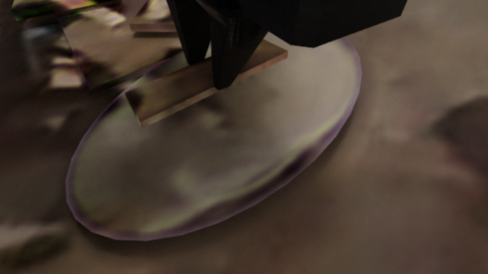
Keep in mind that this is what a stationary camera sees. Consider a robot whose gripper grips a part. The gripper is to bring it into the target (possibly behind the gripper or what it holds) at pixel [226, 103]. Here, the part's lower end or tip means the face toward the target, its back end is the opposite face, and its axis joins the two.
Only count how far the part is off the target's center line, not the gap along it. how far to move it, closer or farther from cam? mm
closer, 4.4 mm
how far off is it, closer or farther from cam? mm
farther, 4.4 mm
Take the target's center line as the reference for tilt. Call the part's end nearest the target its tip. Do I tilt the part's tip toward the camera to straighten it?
No.
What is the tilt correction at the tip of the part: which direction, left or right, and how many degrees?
Right, 3°
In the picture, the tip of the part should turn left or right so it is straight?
right
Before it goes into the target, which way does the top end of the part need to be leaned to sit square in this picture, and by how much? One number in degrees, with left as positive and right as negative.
3°
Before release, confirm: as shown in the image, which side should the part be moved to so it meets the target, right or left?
Right
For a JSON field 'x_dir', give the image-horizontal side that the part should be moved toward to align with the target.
right
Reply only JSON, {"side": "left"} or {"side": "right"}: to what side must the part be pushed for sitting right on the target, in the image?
{"side": "right"}
